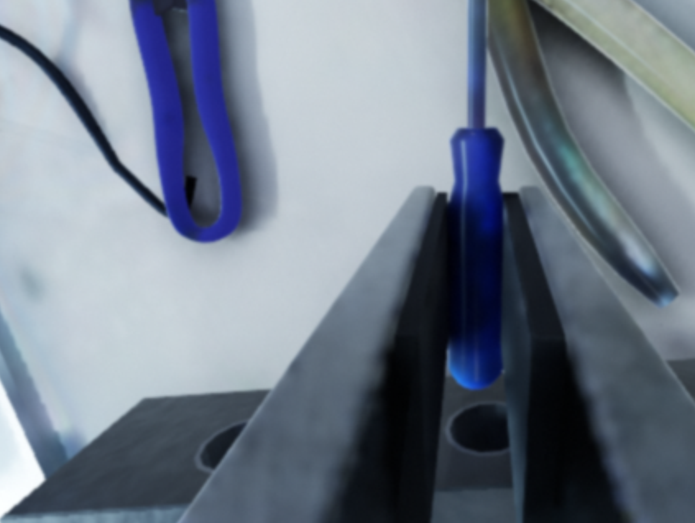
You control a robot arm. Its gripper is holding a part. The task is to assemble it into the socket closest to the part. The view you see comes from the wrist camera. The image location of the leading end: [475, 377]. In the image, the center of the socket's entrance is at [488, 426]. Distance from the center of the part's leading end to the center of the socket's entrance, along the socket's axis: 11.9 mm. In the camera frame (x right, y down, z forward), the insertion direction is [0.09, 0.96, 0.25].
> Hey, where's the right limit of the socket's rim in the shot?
[528, 422]
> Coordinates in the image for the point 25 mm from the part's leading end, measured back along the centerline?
[476, 264]
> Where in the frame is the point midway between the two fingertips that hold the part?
[476, 260]
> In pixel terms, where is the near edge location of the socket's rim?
[491, 452]
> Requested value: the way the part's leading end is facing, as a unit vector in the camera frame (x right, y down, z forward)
[0.00, 0.94, 0.33]
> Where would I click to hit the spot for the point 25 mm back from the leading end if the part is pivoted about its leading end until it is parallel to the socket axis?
[465, 261]
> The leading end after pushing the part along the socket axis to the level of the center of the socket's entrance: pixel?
[480, 428]
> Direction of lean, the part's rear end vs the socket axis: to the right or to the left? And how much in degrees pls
5° right
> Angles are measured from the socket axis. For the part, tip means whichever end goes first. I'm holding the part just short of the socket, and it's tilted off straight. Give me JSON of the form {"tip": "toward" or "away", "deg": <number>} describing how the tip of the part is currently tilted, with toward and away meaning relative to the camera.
{"tip": "away", "deg": 5}
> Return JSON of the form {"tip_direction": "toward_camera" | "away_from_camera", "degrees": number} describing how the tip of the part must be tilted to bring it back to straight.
{"tip_direction": "toward_camera", "degrees": 5}
